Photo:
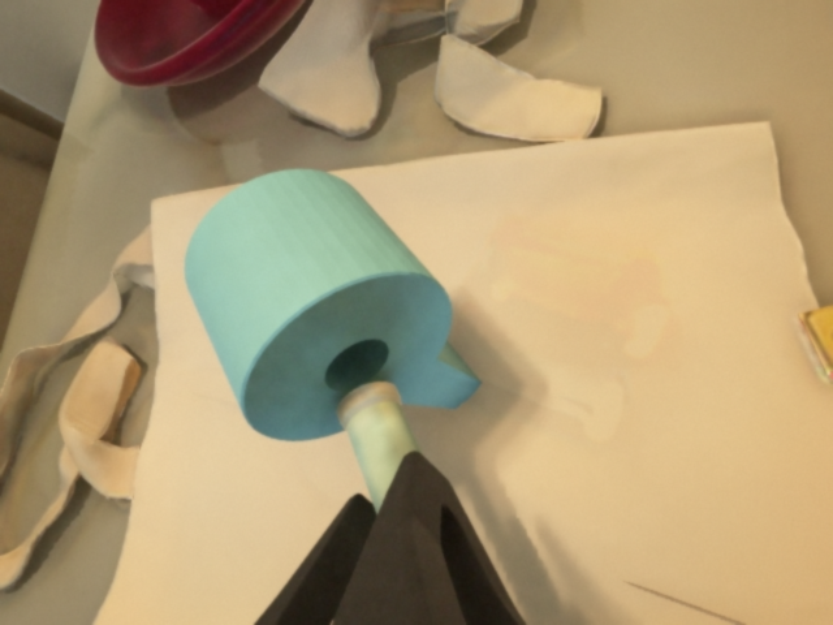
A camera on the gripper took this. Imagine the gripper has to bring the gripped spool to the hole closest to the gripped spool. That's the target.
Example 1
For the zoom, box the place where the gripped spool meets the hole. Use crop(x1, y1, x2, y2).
crop(250, 280, 460, 490)
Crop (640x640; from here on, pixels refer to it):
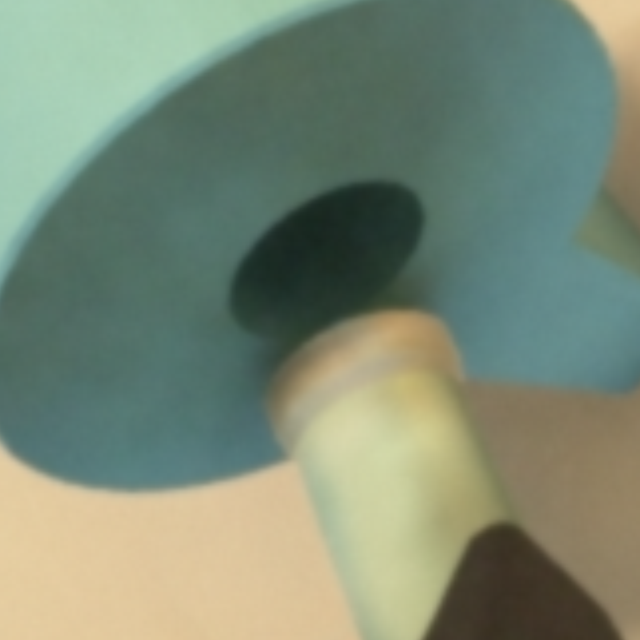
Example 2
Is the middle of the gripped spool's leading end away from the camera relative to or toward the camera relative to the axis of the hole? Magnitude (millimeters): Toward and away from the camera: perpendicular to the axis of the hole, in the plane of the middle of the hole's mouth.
Away, 13 mm
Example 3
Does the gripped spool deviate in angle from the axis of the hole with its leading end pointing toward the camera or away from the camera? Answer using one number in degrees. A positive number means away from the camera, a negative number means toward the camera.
-2
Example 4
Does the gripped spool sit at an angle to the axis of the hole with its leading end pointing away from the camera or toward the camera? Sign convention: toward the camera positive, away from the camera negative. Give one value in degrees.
2
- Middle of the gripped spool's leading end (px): (354, 361)
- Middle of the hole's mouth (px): (329, 261)
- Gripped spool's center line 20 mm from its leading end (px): (433, 558)
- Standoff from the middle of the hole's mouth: 3 mm
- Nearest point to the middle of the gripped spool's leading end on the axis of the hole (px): (343, 283)
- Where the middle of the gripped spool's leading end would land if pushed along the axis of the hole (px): (340, 340)
